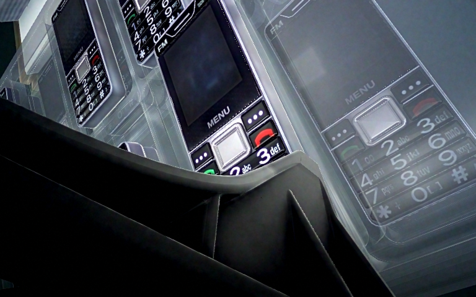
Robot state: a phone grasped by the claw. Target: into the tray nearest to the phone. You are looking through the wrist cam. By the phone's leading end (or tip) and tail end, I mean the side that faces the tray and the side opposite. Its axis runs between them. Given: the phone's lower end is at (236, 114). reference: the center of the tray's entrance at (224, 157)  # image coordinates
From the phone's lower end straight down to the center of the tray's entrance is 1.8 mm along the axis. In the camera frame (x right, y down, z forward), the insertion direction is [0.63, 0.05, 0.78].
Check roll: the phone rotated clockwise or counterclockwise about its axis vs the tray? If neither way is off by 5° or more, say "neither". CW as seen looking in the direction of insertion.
neither

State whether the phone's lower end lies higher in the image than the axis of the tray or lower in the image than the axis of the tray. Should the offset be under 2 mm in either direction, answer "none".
Higher

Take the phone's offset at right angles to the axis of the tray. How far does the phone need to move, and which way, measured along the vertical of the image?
21.7 mm toward the bottom

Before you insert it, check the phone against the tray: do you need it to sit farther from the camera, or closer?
Farther

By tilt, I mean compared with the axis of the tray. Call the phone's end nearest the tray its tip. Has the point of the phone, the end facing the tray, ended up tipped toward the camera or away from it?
Toward the camera
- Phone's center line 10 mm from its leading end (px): (222, 111)
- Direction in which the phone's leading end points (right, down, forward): [0.65, 0.05, 0.76]
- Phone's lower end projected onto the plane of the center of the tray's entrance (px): (238, 114)
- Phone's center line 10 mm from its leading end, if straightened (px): (222, 111)
